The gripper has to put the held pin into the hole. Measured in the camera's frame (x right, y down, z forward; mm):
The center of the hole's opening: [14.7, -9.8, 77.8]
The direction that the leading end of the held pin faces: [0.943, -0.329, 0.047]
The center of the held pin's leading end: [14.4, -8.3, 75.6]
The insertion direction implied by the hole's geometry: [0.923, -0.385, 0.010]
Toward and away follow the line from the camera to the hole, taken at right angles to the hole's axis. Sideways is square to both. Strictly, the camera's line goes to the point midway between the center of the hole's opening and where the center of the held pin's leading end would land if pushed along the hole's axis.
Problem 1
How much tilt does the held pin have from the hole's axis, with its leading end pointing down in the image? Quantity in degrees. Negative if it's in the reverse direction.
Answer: +4

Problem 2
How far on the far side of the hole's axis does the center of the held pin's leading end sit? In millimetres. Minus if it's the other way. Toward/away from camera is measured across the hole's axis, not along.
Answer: -2

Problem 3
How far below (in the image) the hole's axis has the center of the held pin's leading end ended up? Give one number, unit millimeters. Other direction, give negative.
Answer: +1

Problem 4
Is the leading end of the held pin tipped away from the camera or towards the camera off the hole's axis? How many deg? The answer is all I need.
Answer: 2° away
